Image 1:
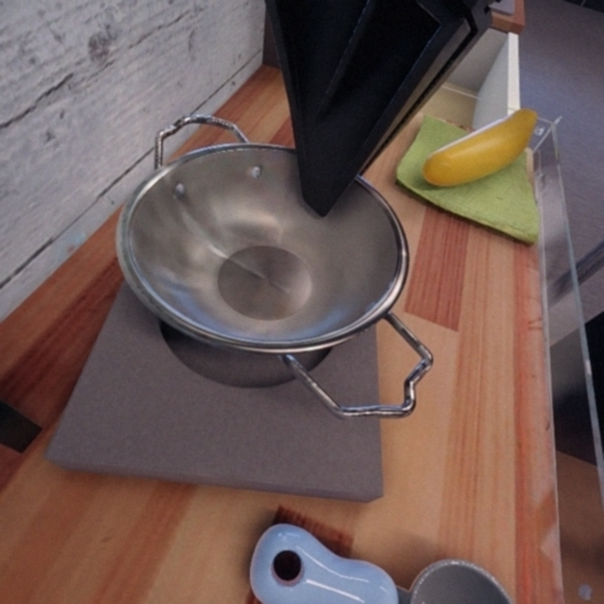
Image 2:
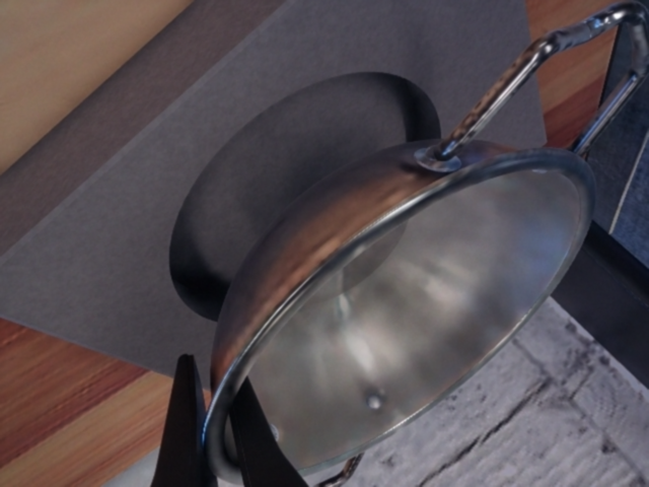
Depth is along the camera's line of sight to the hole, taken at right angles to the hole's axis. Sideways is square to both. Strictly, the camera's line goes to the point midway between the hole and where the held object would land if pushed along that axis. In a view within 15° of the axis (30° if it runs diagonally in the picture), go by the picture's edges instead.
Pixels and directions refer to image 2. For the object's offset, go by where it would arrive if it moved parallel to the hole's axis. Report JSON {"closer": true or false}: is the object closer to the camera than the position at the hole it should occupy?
{"closer": true}
